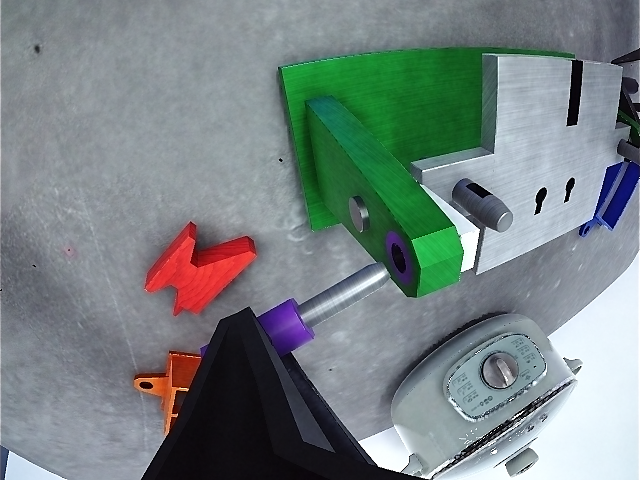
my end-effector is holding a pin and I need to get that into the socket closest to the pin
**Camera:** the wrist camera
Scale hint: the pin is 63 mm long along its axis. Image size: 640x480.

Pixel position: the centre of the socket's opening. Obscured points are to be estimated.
(398, 258)
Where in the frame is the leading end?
(385, 269)
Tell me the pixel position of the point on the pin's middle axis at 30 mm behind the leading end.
(300, 319)
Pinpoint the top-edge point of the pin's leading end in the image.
(380, 260)
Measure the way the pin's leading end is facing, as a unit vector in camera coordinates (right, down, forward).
[0.86, -0.50, 0.02]
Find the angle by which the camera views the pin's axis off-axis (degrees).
81.6°
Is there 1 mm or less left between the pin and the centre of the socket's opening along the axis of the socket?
no
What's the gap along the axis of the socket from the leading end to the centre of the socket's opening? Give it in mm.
6 mm
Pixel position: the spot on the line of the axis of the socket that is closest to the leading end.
(381, 264)
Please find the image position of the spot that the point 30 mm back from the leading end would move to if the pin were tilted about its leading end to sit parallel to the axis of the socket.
(291, 300)
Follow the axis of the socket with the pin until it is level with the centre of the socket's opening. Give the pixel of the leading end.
(403, 263)
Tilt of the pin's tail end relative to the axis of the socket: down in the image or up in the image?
down
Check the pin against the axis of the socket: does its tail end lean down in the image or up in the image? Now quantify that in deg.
down, 12.2°
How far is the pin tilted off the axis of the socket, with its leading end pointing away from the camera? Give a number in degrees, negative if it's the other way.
-8.1
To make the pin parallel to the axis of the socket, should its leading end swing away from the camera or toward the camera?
away
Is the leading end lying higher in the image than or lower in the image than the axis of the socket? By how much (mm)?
lower, 2 mm
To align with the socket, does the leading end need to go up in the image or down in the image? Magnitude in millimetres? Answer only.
up, 2 mm
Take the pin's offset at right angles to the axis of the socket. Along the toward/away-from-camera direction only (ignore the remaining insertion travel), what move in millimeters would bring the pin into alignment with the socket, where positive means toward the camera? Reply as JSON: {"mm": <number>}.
{"mm": -3}
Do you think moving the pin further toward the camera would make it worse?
Yes
